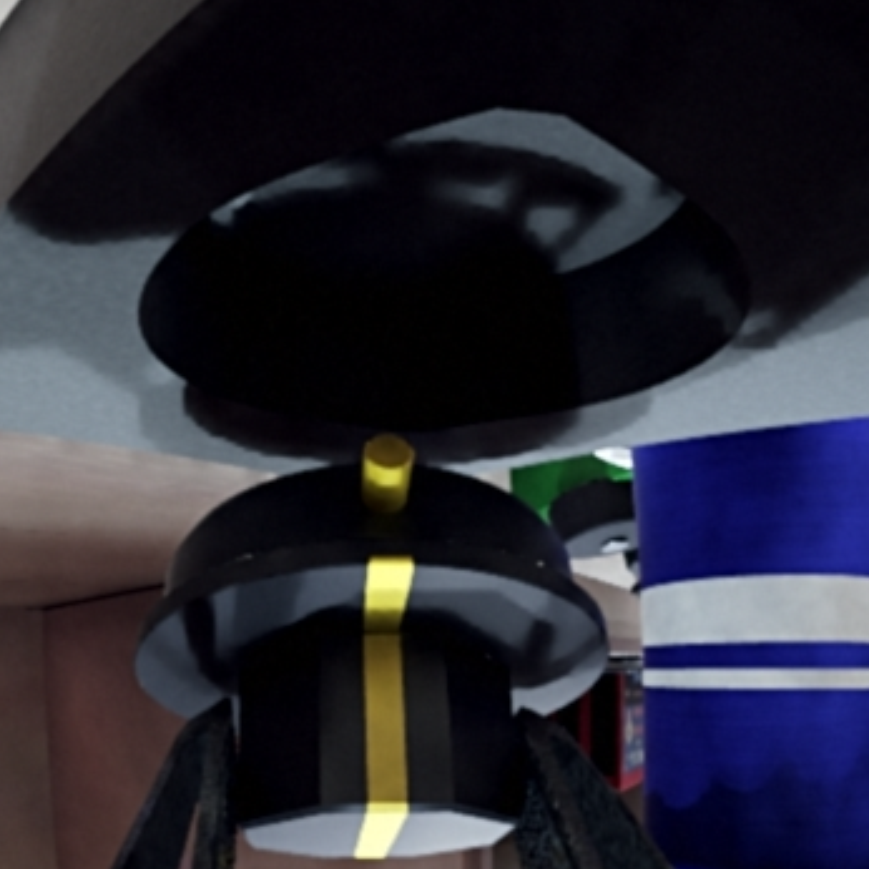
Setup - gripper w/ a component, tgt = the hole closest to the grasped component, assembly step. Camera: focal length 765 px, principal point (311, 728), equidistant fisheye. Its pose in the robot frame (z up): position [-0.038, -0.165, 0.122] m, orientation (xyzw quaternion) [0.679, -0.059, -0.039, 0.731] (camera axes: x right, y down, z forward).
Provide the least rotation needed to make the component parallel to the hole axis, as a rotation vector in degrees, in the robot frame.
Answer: [22, -1, 0]

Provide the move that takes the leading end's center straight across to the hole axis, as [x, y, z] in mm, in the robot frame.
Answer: [14.3, 37.3, 0.0]

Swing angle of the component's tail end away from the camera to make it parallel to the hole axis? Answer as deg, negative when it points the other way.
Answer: 22

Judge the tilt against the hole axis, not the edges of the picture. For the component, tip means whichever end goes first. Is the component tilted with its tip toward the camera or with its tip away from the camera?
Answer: It's tilted 22° with its tip away from the camera.

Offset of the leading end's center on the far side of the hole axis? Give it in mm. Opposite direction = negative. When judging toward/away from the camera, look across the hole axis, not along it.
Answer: 37.4

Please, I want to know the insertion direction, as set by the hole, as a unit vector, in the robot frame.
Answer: [0.00, 0.00, -1.00]

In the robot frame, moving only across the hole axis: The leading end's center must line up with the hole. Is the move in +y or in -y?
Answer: +y

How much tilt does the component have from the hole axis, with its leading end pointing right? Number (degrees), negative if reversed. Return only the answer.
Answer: -1

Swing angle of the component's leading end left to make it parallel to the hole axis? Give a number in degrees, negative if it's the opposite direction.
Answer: -1

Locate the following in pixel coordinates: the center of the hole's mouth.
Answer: (447, 330)

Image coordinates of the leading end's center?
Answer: (368, 575)

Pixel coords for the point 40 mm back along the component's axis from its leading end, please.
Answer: (376, 800)

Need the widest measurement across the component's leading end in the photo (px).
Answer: 386 px

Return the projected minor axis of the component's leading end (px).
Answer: 193 px

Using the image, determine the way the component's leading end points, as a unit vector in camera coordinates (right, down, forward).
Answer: [0.00, -0.95, 0.30]

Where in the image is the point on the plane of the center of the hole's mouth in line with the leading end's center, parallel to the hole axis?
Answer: (361, 421)

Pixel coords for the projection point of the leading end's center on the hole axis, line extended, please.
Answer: (462, 536)

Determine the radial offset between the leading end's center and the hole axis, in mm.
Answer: 40.0 mm
